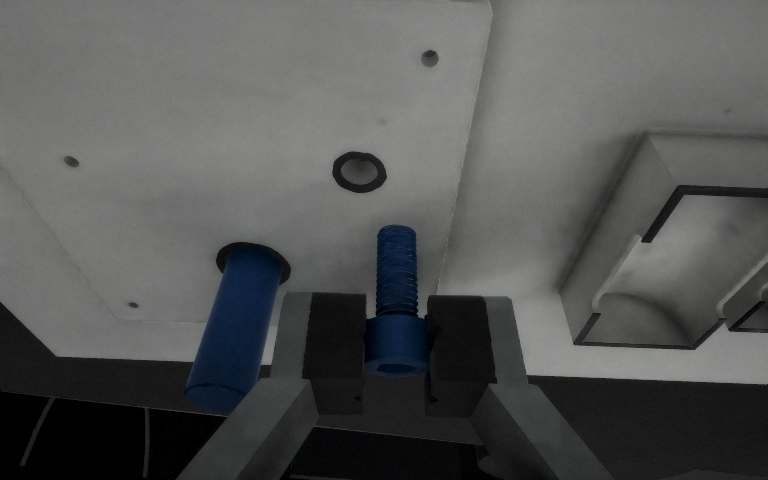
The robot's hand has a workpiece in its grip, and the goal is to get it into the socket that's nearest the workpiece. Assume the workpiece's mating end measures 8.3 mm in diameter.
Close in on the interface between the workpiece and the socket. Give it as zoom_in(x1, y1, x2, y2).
zoom_in(230, 60, 560, 390)
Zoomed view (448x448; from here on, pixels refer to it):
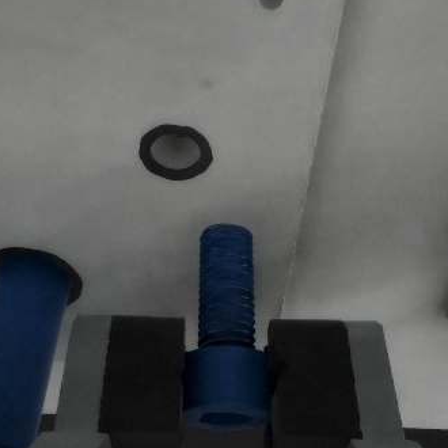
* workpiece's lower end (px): (226, 235)
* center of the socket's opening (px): (175, 153)
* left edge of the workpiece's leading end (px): (199, 234)
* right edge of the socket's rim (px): (200, 155)
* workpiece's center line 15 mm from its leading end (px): (225, 325)
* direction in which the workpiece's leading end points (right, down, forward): [0.02, -0.86, 0.51]
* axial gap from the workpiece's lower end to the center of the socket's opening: 19.2 mm
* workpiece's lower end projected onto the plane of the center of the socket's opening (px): (227, 155)
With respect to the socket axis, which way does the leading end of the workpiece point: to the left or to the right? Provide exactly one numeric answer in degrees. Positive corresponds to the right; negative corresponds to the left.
-0.9
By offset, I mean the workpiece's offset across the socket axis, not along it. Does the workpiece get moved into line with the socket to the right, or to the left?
left
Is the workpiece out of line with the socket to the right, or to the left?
right
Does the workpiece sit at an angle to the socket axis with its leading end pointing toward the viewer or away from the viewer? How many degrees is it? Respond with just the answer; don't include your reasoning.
toward, 11.7°
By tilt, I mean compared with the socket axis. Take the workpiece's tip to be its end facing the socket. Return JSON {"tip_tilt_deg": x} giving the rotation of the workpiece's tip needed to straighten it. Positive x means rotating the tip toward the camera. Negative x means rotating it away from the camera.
{"tip_tilt_deg": -11.7}
